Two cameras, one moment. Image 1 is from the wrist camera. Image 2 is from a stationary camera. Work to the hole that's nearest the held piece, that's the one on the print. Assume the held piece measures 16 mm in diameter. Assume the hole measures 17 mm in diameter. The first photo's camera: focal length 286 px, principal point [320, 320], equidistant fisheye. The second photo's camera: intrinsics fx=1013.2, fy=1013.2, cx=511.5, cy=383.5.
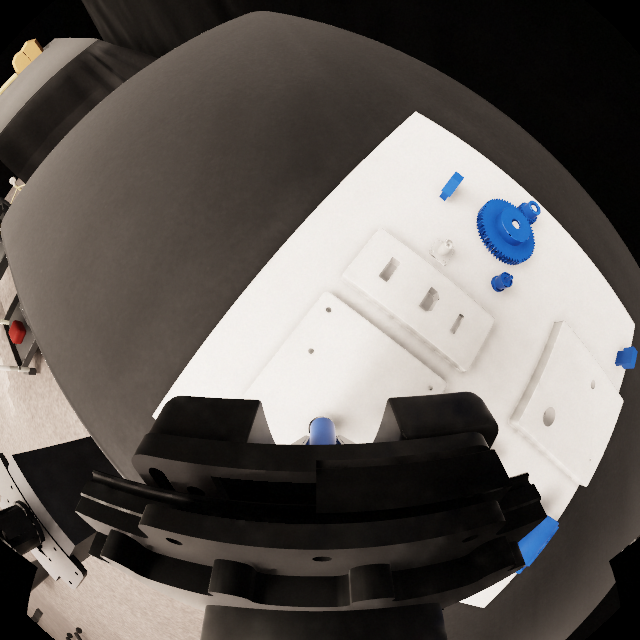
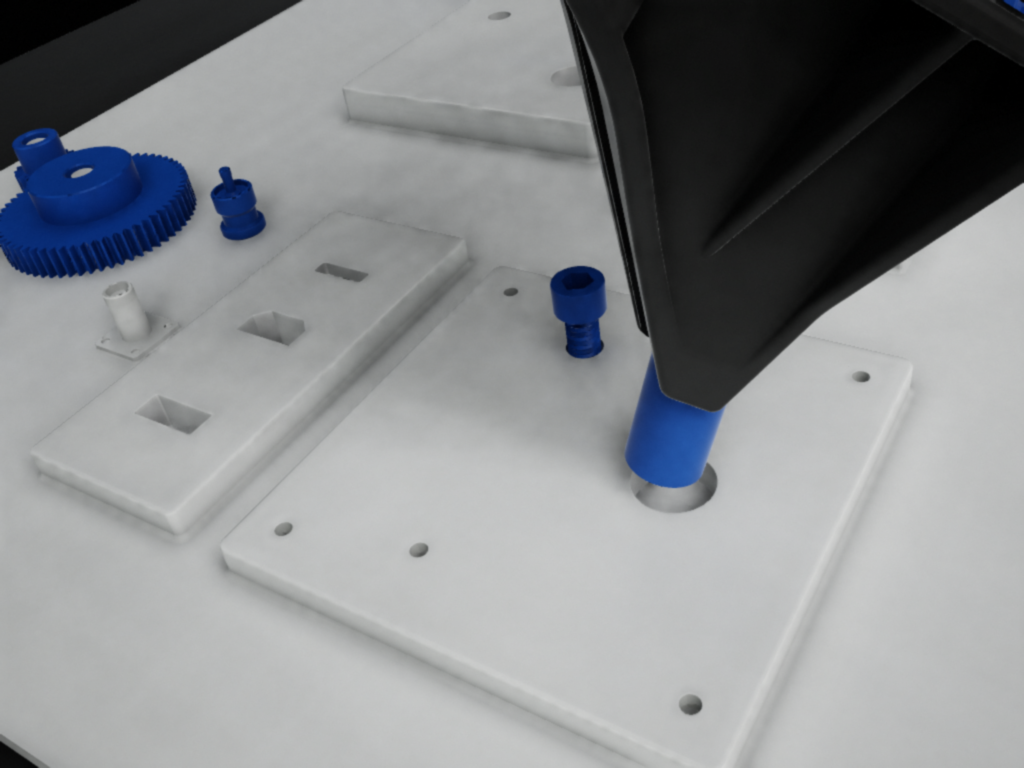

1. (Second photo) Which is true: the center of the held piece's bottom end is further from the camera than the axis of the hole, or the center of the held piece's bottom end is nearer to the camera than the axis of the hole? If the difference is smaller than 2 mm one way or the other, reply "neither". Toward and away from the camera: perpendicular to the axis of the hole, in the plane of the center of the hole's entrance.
neither
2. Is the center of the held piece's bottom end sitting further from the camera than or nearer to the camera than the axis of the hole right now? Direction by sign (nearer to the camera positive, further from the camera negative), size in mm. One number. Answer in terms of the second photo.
-0.3
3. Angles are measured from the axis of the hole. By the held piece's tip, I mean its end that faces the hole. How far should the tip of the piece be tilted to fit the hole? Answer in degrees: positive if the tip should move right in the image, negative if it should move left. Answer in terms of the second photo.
+15°
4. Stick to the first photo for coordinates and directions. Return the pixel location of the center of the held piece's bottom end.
[322, 427]
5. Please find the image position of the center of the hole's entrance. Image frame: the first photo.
[321, 428]
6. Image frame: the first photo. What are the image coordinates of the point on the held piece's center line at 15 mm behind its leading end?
[322, 439]
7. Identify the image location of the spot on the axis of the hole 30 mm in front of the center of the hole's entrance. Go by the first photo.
[322, 439]
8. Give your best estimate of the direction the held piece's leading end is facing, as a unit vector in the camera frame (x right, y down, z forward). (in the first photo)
[0.00, -0.10, 0.99]
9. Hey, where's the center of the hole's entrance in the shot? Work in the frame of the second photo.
[673, 480]
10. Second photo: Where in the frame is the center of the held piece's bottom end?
[663, 460]
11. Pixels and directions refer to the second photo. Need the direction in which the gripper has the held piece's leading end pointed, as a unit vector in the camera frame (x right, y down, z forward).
[-0.13, 0.77, 0.62]
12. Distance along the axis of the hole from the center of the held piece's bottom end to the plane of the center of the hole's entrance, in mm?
5.4 mm
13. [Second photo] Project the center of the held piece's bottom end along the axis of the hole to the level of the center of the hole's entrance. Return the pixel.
[664, 479]
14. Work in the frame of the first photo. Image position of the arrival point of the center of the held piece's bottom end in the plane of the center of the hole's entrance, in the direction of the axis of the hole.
[322, 426]
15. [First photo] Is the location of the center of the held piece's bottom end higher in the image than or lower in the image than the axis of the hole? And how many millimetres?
1.7 mm higher
